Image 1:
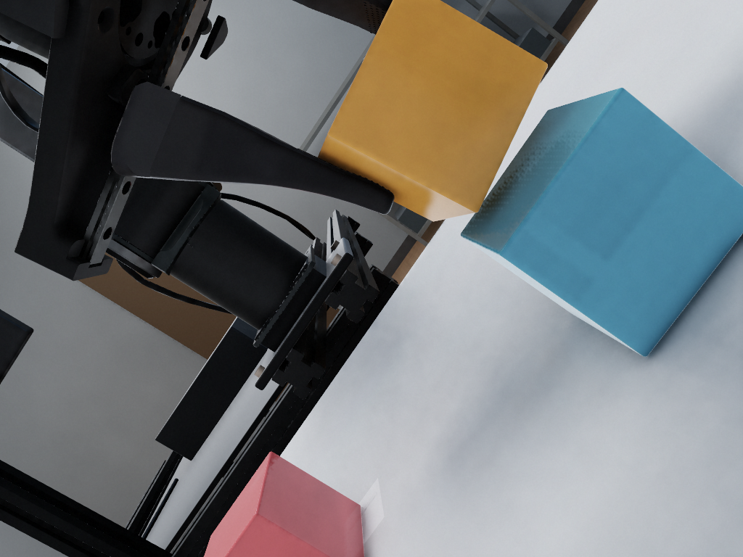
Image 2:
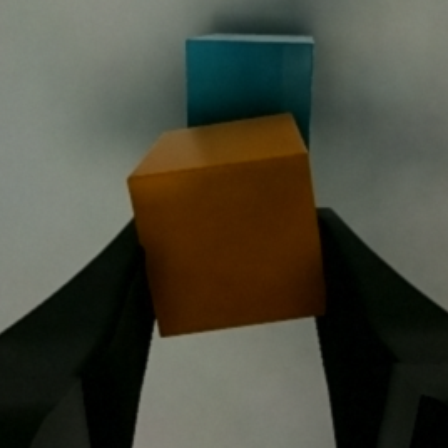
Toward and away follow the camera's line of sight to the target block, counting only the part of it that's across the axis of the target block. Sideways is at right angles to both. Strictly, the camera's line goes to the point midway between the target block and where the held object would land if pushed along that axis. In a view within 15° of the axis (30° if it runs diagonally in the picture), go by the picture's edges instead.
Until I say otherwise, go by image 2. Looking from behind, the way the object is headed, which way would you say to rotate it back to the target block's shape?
Clockwise.

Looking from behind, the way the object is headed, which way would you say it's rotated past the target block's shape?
Counterclockwise.

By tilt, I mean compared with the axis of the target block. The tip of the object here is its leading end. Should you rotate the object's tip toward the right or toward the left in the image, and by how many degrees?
Toward the right, 6°

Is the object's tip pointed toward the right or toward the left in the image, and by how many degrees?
Toward the left, 6°

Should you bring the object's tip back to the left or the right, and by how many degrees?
The right, 6°

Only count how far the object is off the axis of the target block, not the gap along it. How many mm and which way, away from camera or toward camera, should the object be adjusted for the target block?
22.7 mm toward the camera.

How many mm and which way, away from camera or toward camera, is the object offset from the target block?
22.7 mm away from the camera.

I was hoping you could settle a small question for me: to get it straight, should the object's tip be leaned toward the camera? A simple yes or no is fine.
Yes

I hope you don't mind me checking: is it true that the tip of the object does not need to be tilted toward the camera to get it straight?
No

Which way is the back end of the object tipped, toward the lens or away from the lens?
Toward the lens

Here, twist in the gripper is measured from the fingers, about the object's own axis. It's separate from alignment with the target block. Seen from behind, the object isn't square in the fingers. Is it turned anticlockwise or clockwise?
anticlockwise

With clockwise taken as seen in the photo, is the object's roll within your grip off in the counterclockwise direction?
Yes
